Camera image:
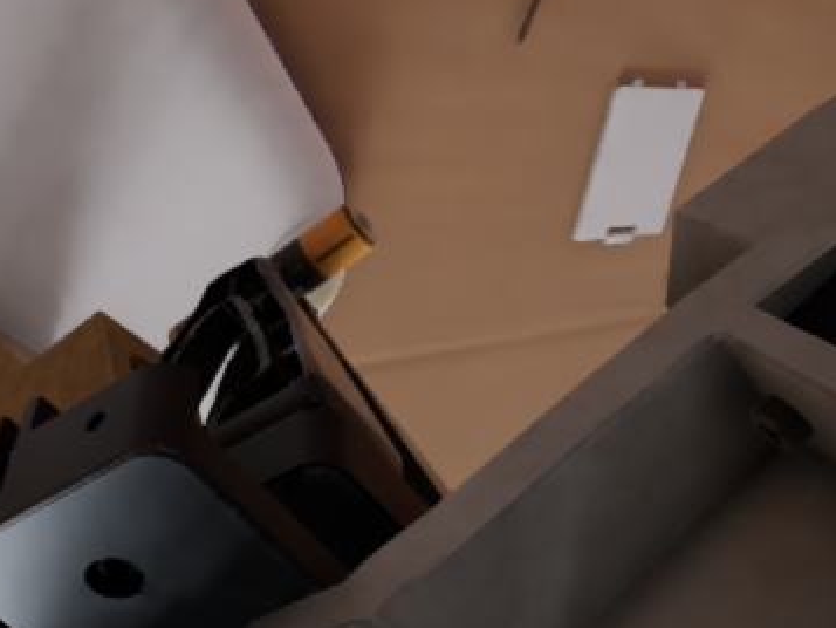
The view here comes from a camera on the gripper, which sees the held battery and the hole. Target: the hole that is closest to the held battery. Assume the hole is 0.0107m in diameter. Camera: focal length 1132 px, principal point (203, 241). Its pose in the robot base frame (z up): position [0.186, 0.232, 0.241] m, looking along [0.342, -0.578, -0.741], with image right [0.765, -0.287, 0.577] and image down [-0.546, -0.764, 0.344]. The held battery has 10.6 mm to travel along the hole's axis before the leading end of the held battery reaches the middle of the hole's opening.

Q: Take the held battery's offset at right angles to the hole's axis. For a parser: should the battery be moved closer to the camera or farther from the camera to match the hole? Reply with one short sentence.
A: It should be moved farther from the camera.
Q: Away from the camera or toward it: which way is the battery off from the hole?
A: toward
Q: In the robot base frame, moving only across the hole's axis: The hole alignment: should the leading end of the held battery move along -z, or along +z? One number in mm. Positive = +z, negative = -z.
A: -1.8
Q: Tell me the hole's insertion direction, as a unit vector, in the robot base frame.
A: [-0.80, -0.39, -0.46]
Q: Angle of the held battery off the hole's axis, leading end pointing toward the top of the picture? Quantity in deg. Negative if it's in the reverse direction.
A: 0
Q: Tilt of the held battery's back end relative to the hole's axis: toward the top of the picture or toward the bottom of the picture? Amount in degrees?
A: 0°
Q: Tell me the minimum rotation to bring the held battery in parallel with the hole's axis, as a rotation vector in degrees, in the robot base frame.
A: [0, 0, 0]
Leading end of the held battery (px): (183, 351)
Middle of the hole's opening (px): (147, 376)
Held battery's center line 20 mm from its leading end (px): (262, 294)
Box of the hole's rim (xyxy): [129, 354, 164, 399]
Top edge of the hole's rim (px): (131, 354)
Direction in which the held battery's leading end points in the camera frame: [-0.76, 0.57, 0.30]
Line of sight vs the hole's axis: 67°
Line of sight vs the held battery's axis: 69°
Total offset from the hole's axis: 2.9 mm
